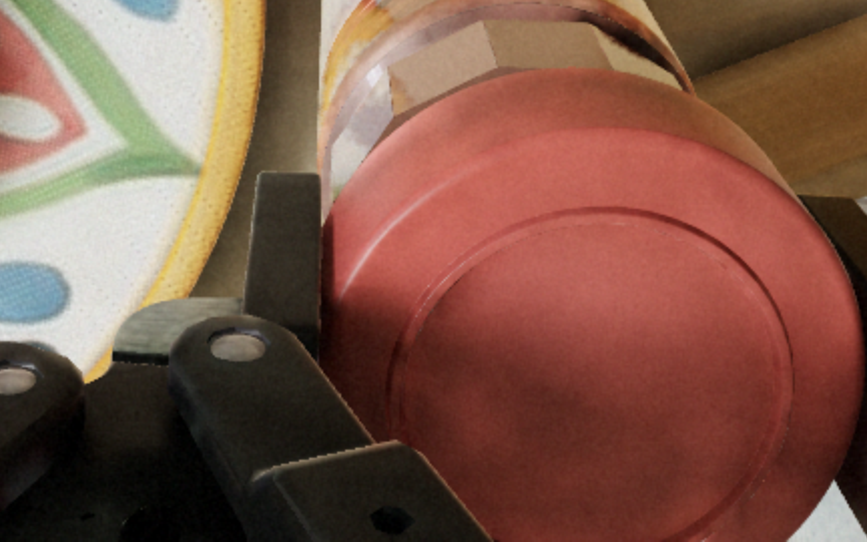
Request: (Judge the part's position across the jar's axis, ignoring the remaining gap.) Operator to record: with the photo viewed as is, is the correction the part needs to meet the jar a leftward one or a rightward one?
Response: Leftward
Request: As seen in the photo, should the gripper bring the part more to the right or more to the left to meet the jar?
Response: It should bring it more to the left.
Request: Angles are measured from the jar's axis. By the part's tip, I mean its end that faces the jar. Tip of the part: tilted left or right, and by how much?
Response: Left by 2.2°
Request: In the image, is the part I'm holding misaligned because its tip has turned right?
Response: No
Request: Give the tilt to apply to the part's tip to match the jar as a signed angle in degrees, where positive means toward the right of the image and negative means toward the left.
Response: +2.2°
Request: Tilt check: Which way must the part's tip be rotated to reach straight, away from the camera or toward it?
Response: The tip must be rotated 5.8° toward the camera.
